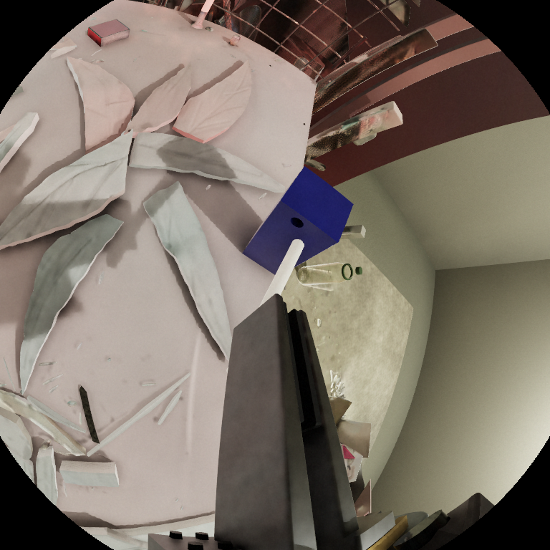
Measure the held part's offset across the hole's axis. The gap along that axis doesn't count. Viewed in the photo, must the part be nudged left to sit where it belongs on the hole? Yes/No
Yes

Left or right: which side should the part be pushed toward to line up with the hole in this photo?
left

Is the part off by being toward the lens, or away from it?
Away from the lens, 8.6 mm.

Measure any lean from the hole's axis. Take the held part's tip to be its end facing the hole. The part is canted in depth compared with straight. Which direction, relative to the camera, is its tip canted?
Toward the camera

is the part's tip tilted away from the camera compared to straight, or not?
no

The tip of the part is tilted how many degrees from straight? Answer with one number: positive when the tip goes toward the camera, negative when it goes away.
+3°

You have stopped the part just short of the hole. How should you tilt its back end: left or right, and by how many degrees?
Left, 2°

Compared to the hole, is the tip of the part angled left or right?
Left.
